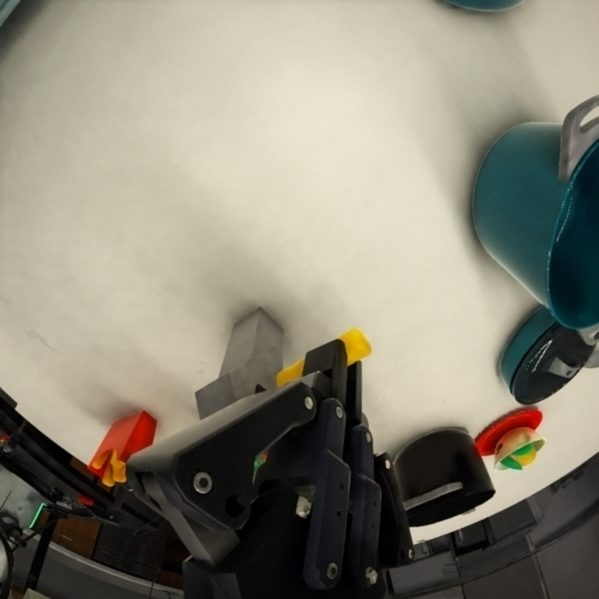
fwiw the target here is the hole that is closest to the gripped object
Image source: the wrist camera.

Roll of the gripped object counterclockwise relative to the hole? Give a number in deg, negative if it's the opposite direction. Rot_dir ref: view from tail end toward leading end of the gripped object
+17
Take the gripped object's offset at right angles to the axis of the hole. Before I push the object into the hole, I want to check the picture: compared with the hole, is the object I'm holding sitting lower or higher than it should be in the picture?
higher
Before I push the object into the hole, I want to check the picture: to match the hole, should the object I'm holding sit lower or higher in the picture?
lower
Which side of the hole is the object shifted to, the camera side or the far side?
The far side, 10.0 mm.
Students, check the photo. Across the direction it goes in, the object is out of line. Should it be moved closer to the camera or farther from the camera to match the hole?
Closer
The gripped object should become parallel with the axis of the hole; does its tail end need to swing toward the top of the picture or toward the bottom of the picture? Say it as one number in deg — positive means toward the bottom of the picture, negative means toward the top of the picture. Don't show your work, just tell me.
+1
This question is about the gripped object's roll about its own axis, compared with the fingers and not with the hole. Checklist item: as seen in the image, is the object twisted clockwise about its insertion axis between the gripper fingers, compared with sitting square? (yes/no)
No
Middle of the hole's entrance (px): (264, 400)
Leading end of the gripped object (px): (281, 387)
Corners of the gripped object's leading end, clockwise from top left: (273, 375), (285, 381), (288, 398), (277, 393)
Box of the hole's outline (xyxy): [252, 381, 274, 420]
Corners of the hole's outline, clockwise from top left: (255, 381), (274, 396), (273, 420), (252, 405)
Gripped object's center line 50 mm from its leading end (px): (361, 341)
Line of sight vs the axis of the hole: 57 deg
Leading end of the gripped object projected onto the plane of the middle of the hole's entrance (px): (271, 392)
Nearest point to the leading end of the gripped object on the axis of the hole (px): (274, 395)
